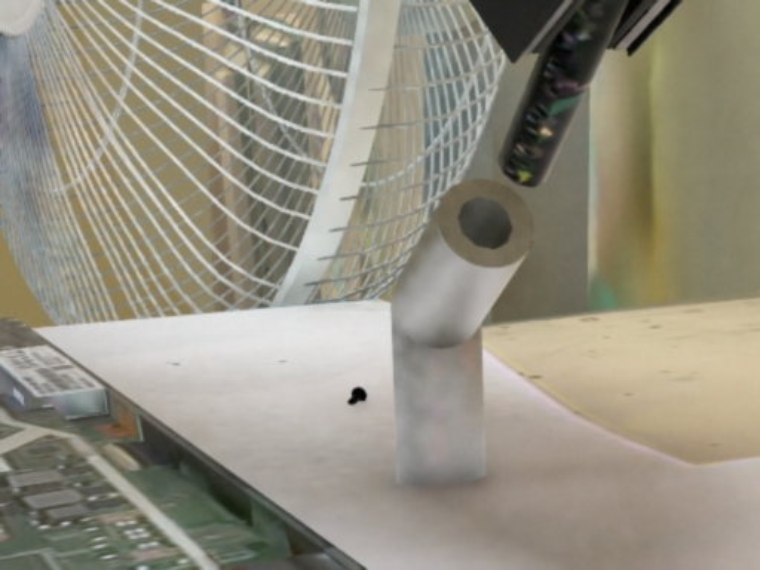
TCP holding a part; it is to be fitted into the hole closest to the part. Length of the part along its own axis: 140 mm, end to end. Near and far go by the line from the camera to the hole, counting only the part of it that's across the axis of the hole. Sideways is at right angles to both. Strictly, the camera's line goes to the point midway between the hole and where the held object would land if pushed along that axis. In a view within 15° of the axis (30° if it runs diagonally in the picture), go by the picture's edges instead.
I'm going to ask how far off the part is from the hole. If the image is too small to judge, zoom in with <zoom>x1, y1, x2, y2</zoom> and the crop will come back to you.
<zoom>350, 20, 680, 350</zoom>
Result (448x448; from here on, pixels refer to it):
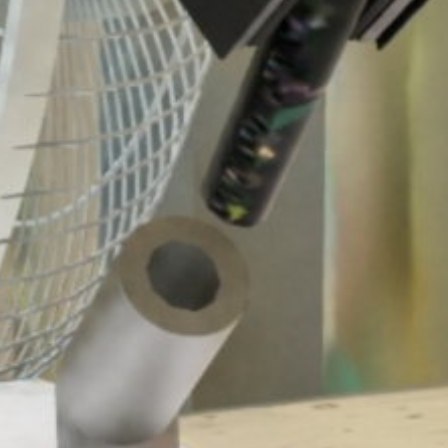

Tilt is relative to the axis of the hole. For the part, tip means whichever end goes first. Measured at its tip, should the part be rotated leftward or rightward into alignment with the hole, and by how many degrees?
Leftward, 5°

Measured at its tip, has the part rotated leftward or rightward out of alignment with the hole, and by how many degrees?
Rightward, 5°

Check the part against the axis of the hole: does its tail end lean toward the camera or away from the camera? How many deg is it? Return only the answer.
away, 4°

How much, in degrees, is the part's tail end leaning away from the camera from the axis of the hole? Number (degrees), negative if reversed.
+4

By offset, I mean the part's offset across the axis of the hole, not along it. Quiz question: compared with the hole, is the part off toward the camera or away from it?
Away from it

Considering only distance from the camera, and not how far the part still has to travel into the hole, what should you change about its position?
Move it closer to the camera
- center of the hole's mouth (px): (184, 275)
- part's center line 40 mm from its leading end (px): (314, 16)
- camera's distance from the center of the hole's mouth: 37.4 cm
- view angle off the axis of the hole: 32°
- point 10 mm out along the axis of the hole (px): (203, 243)
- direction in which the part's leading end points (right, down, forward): [-0.19, 0.52, 0.83]
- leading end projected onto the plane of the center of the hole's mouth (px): (188, 273)
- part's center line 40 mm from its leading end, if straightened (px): (328, 43)
